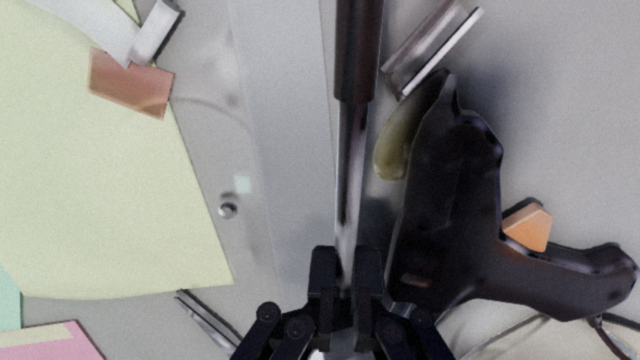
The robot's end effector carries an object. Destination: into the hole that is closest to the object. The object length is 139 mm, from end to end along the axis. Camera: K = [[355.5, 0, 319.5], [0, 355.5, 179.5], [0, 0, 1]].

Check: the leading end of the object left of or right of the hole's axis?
Left
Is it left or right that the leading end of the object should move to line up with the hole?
Right
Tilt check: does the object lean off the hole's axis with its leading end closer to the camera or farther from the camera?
Closer
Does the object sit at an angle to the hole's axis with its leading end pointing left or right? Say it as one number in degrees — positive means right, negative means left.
-1
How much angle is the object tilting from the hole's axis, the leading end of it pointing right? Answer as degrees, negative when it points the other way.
-1
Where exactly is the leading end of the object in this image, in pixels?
(342, 293)
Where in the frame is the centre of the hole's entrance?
(345, 307)
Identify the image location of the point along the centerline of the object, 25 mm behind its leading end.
(344, 253)
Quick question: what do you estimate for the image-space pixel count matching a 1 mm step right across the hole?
2.4
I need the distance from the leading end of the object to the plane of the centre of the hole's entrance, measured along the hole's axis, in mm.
6.3
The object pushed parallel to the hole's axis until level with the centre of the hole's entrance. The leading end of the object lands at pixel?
(342, 300)
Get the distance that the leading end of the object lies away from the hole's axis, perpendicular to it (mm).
3.4
